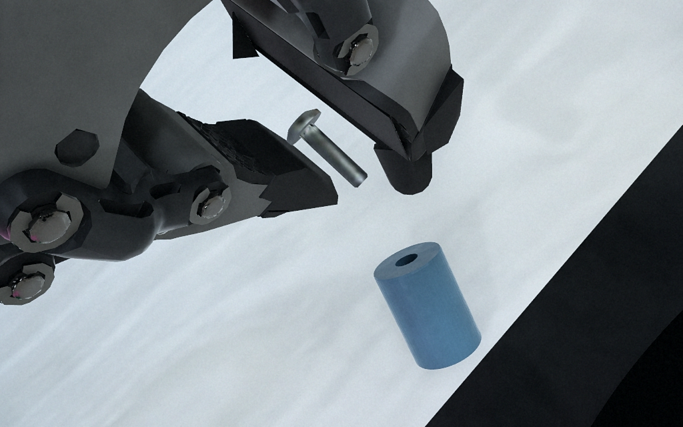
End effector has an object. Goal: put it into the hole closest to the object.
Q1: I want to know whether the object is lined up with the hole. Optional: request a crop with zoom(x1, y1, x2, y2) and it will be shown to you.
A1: zoom(270, 50, 510, 290)
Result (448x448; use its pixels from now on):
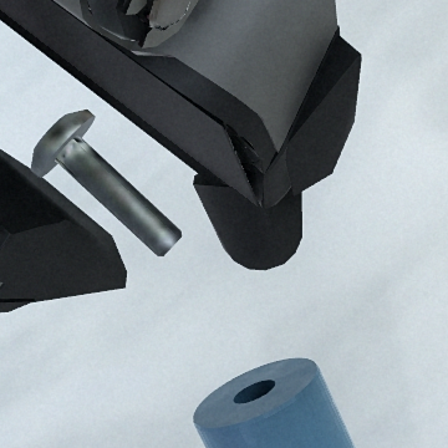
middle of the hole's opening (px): [254, 391]
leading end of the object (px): [172, 246]
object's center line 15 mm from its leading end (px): [92, 171]
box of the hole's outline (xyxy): [233, 380, 275, 403]
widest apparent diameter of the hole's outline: 46 px
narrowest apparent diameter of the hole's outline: 15 px
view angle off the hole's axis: 70.5 deg
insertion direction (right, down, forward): [0.43, 0.88, 0.22]
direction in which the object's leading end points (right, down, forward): [0.73, 0.68, 0.02]
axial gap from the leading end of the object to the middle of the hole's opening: 24 mm
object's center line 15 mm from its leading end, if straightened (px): [125, 147]
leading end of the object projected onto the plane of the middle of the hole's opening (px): [243, 395]
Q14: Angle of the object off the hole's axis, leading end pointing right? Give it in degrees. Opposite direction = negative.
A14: 21.5
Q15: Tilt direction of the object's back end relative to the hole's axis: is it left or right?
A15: left
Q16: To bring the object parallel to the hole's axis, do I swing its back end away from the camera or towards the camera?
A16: towards
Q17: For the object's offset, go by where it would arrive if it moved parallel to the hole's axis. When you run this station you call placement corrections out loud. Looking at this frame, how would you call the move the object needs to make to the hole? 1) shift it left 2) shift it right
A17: 2
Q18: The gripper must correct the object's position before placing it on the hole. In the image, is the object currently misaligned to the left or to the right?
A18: To the left
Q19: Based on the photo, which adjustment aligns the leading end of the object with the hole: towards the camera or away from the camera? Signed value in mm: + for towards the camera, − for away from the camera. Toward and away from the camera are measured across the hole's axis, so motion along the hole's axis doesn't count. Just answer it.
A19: 1
